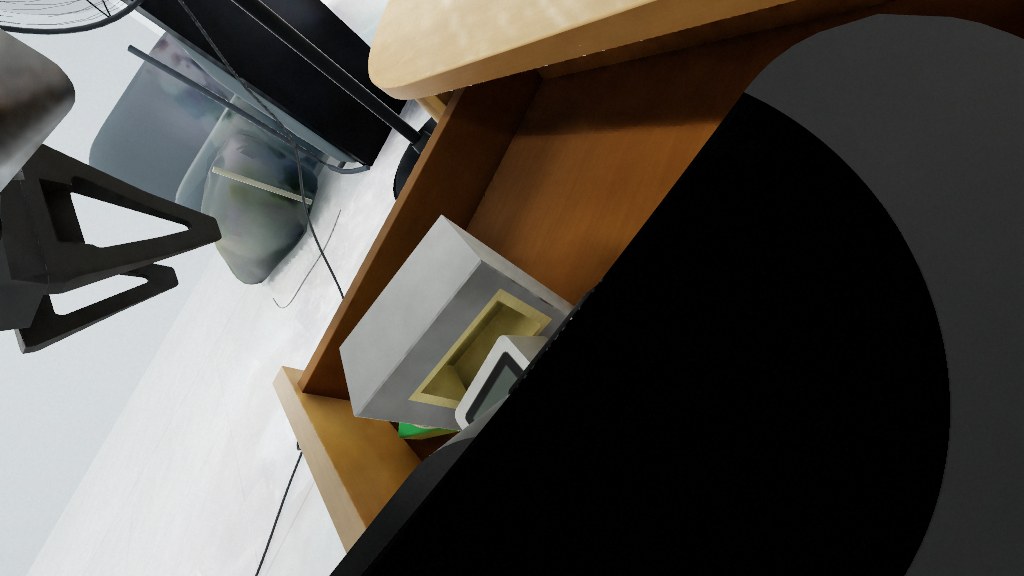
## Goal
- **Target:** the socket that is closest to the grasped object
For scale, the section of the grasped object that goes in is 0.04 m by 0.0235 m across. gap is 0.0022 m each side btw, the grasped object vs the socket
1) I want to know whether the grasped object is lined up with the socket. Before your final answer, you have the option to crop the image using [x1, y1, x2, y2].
[360, 220, 620, 480]
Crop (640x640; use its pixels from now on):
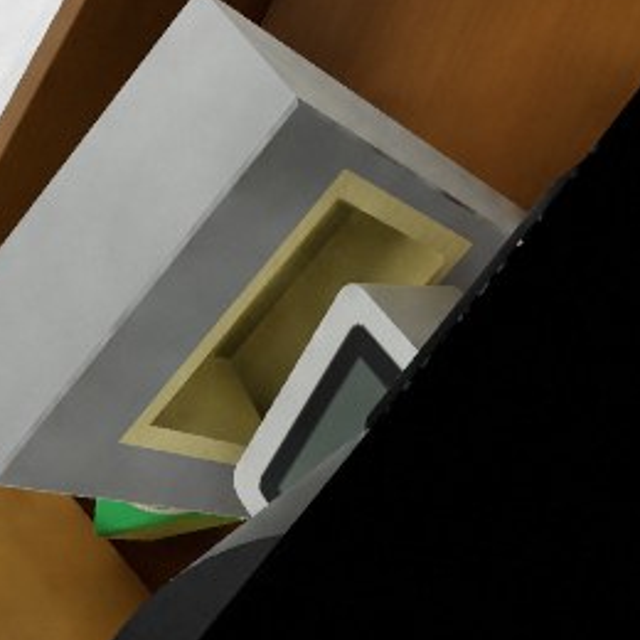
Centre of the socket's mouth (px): (305, 337)
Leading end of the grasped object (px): (341, 377)
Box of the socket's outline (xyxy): [149, 197, 448, 453]
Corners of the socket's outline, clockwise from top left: (338, 197), (448, 257), (278, 453), (149, 425)
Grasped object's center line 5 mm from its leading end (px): (359, 399)
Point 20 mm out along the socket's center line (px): (366, 433)
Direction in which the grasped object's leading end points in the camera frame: [-0.58, -0.55, 0.60]
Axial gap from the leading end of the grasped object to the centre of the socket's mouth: 4.1 mm
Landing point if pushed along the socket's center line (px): (329, 359)
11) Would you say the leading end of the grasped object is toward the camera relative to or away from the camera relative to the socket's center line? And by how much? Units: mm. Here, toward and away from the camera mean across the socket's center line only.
Away, 8.1 mm
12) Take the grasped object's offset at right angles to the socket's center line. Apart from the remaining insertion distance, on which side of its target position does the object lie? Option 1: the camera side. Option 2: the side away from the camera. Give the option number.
2
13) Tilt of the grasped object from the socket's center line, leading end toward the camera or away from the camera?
Toward
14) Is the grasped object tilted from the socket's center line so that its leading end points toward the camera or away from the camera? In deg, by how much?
Toward, 6.2°
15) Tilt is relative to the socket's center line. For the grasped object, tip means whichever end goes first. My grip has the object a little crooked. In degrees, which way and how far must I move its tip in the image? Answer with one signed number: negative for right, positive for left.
-5.2°
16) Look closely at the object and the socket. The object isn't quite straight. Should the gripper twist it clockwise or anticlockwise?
clockwise
